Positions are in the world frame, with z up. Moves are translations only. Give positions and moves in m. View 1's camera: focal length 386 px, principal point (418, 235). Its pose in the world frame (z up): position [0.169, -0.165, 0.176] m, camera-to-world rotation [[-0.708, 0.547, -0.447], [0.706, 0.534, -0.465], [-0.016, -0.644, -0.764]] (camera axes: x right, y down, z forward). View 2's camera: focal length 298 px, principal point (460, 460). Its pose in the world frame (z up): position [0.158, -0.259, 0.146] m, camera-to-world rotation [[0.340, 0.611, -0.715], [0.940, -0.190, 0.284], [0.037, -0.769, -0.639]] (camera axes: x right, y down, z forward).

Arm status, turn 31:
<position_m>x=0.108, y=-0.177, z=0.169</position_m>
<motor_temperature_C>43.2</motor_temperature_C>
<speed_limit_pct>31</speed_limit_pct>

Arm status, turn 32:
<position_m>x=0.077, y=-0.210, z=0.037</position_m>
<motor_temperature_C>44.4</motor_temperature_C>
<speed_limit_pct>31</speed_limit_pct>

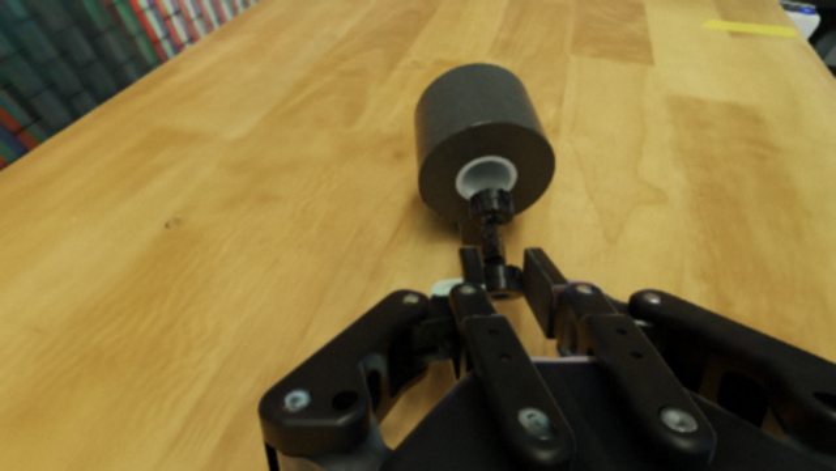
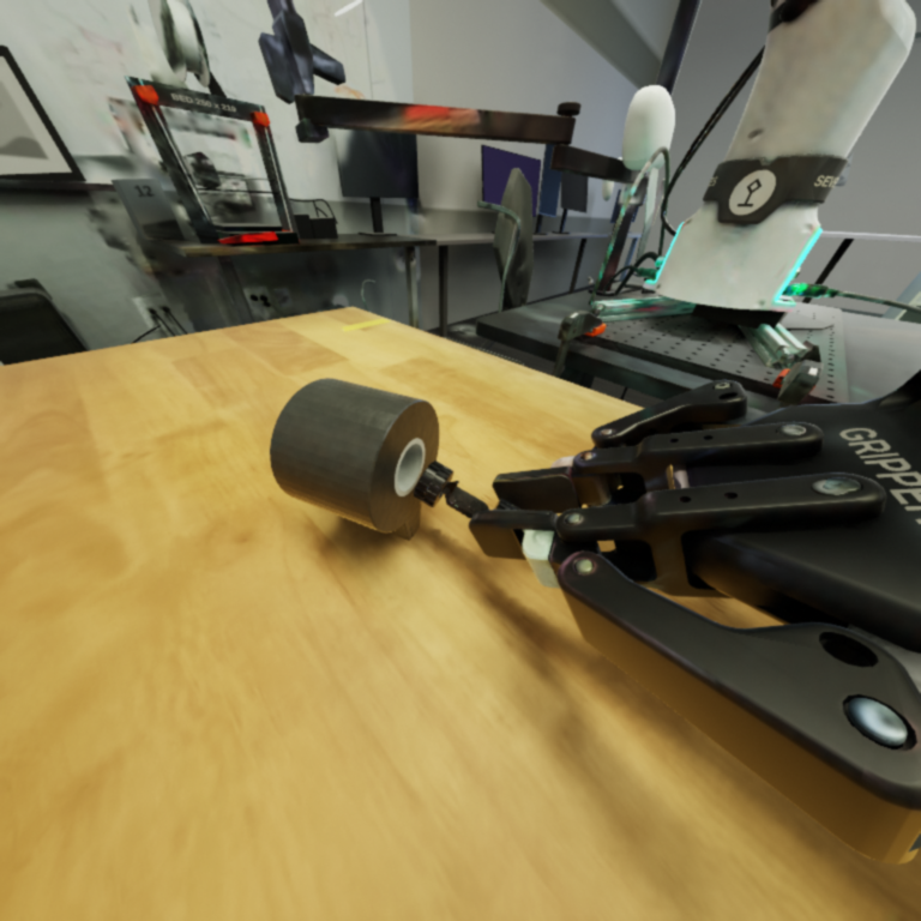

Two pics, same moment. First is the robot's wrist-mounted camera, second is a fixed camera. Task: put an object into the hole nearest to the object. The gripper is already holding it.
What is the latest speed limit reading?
31%
